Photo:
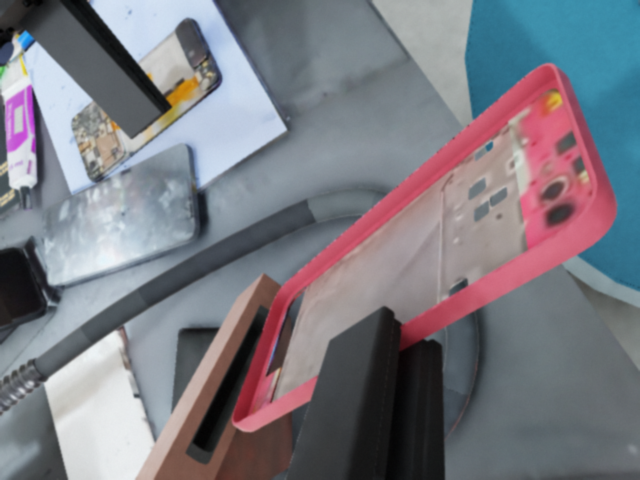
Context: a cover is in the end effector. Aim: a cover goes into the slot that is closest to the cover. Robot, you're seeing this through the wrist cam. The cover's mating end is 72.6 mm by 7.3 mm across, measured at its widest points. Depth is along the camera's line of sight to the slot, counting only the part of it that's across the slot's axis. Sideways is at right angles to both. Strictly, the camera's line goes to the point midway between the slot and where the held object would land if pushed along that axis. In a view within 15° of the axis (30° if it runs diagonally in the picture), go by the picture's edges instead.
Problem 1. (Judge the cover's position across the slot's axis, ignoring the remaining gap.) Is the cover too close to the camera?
Yes.
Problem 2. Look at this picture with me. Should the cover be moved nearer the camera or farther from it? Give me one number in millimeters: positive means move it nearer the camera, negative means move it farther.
-4.4 mm
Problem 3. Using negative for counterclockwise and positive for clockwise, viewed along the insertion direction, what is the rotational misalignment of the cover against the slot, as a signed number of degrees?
-5°
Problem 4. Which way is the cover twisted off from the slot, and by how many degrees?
Counterclockwise, 5°
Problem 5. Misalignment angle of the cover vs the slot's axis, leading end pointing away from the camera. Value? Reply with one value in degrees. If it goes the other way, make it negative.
-1
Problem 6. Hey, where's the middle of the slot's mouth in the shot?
(237, 375)
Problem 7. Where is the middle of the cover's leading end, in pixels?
(261, 355)
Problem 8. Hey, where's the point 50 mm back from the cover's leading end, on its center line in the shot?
(330, 305)
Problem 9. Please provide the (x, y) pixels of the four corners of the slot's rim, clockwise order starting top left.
(258, 311), (272, 322), (211, 454), (191, 443)
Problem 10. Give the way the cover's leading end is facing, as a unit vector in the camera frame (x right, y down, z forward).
[-0.58, 0.52, 0.63]
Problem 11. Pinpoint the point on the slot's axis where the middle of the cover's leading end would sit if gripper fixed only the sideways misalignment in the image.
(269, 352)
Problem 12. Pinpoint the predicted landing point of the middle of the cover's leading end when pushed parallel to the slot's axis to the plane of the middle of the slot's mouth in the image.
(229, 378)
